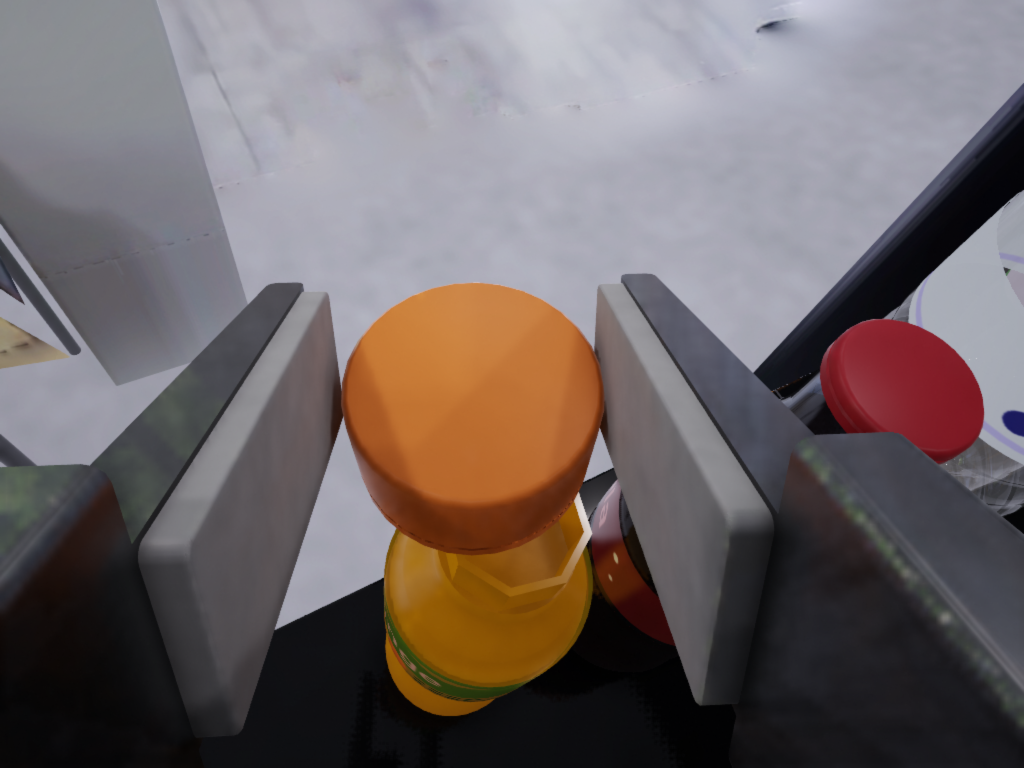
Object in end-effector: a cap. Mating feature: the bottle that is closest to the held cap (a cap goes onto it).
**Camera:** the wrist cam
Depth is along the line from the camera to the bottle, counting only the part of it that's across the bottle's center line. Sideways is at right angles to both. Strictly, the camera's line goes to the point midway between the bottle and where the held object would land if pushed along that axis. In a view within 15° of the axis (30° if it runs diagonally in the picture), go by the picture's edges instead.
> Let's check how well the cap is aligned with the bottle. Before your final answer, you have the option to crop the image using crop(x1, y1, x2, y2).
crop(180, 190, 710, 720)
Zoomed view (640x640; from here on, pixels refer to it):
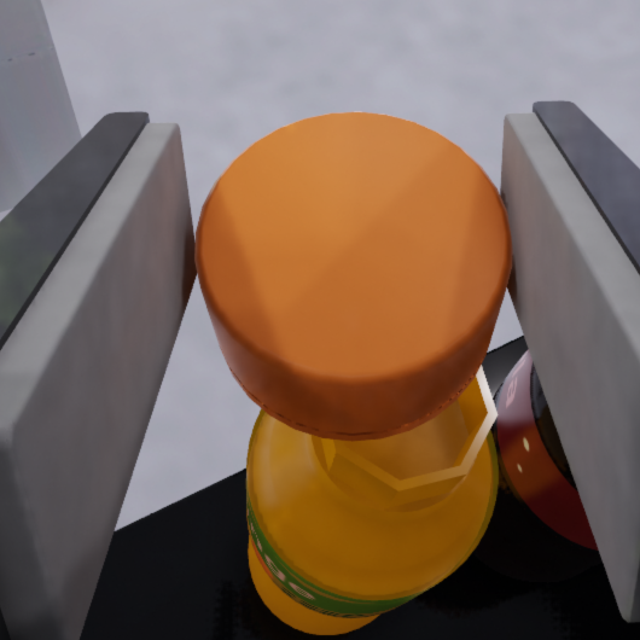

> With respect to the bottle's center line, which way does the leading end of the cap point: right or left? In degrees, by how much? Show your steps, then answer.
Leading end at (355, 306)
10 mm back along its center line: (355, 266)
If it were straight, that would be at (366, 269)
The difference has a component of 10.7 px left
At about 9.26 px/mm, that's 10.7 / 9.26 = 1.2 mm
Its upper end leans asin(1.2 / 10) = 7° that way, so its leading end points right
So: 7 degrees right
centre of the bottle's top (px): (409, 399)
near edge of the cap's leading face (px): (300, 432)
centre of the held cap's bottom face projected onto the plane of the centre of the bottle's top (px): (333, 386)
